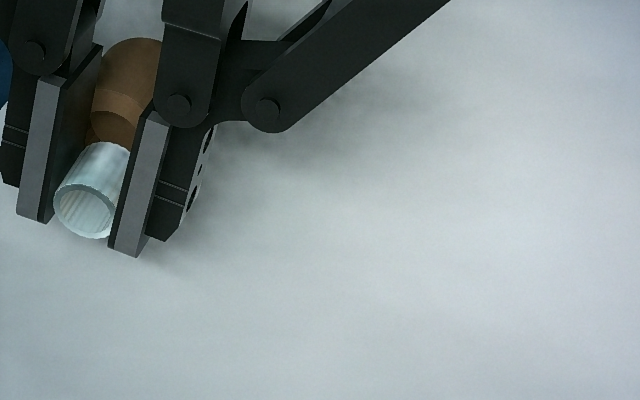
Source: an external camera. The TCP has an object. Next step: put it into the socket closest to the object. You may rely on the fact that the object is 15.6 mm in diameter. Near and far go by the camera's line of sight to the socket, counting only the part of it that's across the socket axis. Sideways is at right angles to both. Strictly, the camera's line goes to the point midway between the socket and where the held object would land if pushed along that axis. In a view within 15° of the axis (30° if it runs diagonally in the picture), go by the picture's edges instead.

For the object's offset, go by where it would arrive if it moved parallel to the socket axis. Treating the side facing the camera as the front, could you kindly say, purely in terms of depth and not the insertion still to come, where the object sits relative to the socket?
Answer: Behind it
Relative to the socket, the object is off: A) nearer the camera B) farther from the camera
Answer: B
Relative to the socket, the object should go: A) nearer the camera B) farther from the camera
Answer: A
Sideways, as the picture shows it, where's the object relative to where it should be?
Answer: Too far right
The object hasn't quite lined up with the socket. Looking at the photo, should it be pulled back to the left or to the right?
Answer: It should be pulled back to the left.
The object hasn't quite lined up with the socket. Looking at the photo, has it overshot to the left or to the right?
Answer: It has overshot to the right.
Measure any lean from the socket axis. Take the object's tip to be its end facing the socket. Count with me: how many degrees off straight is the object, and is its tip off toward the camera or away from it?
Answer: 7.4 degrees, toward the camera.
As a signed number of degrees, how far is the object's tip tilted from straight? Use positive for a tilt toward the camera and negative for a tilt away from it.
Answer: +7.4°
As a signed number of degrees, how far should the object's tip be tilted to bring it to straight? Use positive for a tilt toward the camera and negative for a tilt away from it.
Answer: -7.4°
